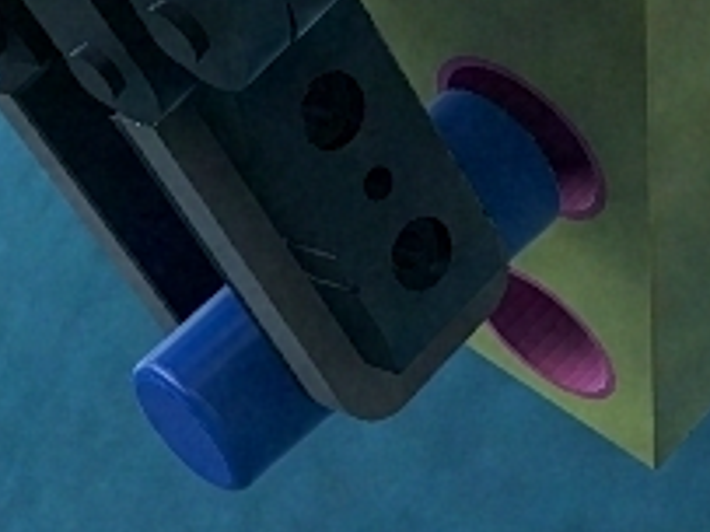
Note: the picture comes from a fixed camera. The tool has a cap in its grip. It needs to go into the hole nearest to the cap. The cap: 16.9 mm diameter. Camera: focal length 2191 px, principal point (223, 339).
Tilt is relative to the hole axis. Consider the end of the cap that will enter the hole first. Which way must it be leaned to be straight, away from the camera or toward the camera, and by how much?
Toward the camera, 3°

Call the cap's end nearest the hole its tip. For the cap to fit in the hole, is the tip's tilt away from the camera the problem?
Yes

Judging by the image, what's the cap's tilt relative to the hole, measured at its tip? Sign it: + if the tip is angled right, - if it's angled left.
4°

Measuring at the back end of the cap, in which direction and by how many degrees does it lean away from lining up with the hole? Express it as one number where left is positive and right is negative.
+4°

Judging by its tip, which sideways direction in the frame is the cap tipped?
Right
